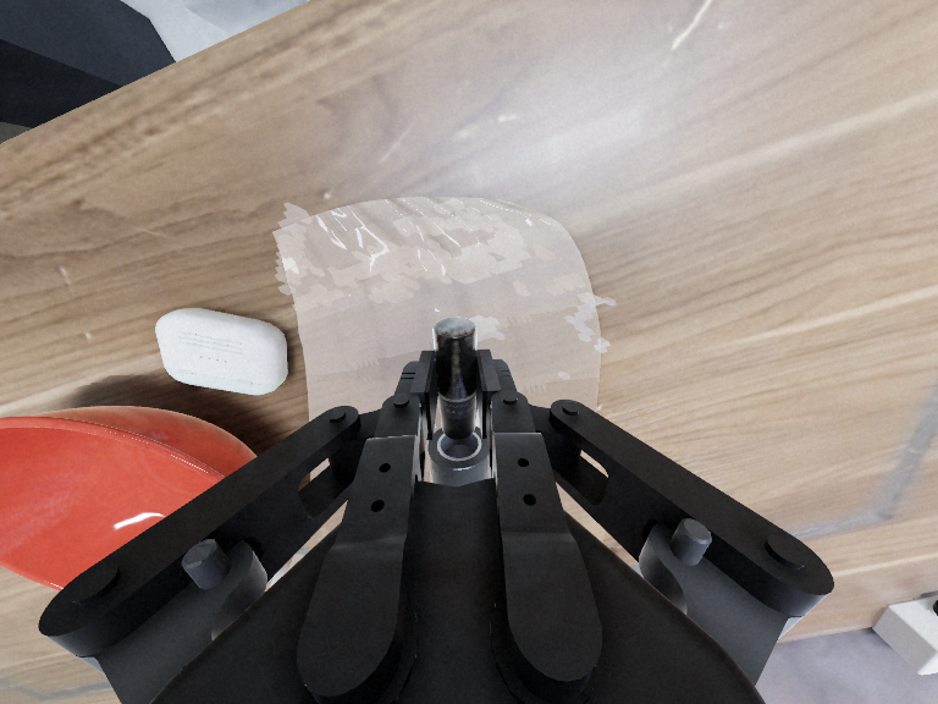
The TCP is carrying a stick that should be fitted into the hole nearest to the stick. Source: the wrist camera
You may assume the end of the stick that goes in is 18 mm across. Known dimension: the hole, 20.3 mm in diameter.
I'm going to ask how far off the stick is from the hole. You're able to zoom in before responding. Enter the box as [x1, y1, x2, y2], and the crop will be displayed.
[360, 310, 540, 490]
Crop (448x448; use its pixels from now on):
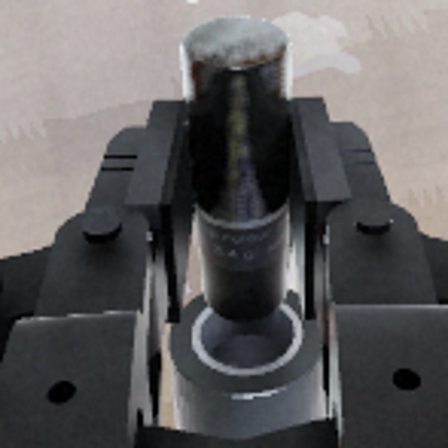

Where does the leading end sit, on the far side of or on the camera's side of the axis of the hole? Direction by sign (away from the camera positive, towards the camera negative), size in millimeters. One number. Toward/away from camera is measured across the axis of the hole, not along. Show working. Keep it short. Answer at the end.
Leading end at (245, 290), hole at (247, 332)
Gap along the axis ≈ 7.6 mm
Pushed straight in, it lands at (246, 317)
Its miss has a component of 14.3 px away from the camera
Scale that way ≈ 3.32 px/mm
Offset = 14.3 / 3.32 = 4.3 mm
Answer: 4.3

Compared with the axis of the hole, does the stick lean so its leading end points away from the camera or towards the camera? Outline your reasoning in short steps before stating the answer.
Leading end at (245, 290)
50 mm back along its center line: (237, 97)
If it were straight, that would be at (237, 77)
The difference has a component of 17.4 px towards the camera
At about 2.3 px/mm, that's 17.4 / 2.3 = 7.6 mm
Its tail end leans asin(7.6 / 50) = 9° that way, so its leading end points away from the camera
Answer: Away

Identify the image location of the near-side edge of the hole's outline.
(248, 368)

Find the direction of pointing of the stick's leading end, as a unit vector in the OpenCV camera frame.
[0.00, 0.82, 0.57]

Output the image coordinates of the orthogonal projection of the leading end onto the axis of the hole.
(246, 304)
